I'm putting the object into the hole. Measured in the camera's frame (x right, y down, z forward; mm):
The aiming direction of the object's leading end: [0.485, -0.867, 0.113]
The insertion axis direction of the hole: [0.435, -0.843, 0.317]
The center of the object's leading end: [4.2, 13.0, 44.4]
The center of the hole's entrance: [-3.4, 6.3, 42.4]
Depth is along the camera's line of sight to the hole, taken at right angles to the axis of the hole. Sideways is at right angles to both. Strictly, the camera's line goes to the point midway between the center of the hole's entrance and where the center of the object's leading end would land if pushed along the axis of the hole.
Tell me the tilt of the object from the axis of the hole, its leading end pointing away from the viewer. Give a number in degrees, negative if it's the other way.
-12

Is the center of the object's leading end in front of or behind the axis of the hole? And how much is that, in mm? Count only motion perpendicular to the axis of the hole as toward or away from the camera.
4 mm behind

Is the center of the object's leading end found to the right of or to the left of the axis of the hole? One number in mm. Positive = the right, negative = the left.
10

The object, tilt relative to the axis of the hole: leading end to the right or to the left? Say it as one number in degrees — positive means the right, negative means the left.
3
